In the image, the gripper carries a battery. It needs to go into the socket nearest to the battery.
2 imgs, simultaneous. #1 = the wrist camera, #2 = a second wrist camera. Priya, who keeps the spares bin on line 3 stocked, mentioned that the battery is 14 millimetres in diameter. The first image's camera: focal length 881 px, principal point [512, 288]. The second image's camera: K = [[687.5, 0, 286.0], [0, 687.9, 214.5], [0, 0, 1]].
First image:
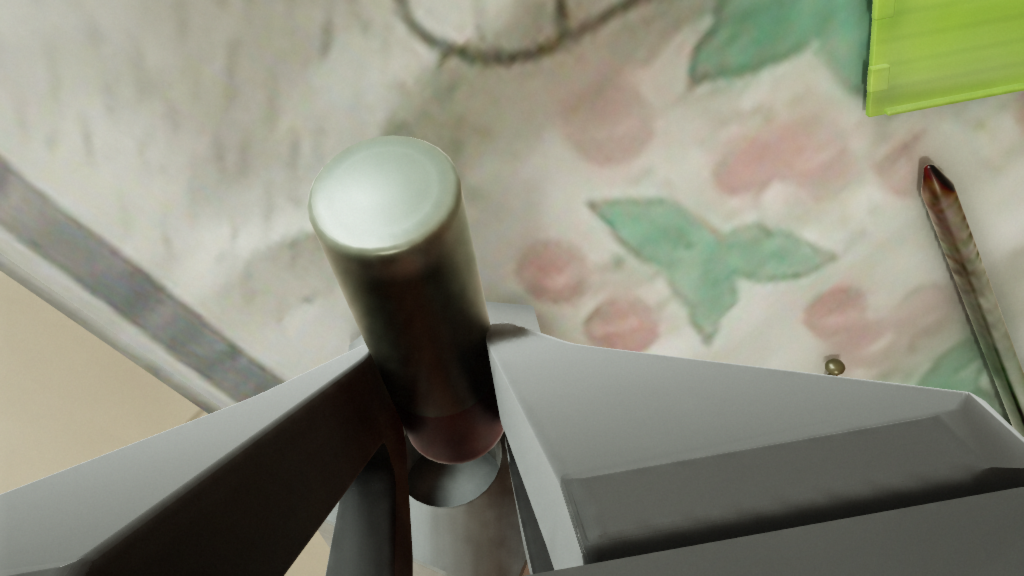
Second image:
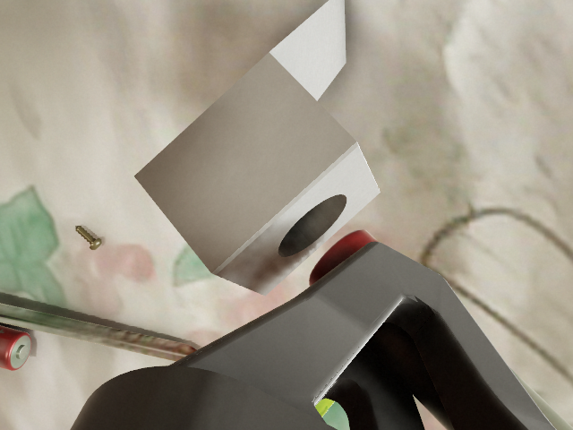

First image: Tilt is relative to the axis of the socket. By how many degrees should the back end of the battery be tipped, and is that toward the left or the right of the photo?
3°, toward the right.
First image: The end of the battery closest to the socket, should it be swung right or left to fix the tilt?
It should be swung left.
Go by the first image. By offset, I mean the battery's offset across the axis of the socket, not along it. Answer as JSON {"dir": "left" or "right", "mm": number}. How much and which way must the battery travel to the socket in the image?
{"dir": "left", "mm": 2.5}
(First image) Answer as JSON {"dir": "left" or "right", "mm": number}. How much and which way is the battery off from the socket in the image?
{"dir": "right", "mm": 2.5}
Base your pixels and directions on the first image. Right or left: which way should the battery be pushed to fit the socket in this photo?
It should be pushed to the left.
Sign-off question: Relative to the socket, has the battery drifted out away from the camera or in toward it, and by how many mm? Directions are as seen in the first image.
Out away from the camera, 2.2 mm
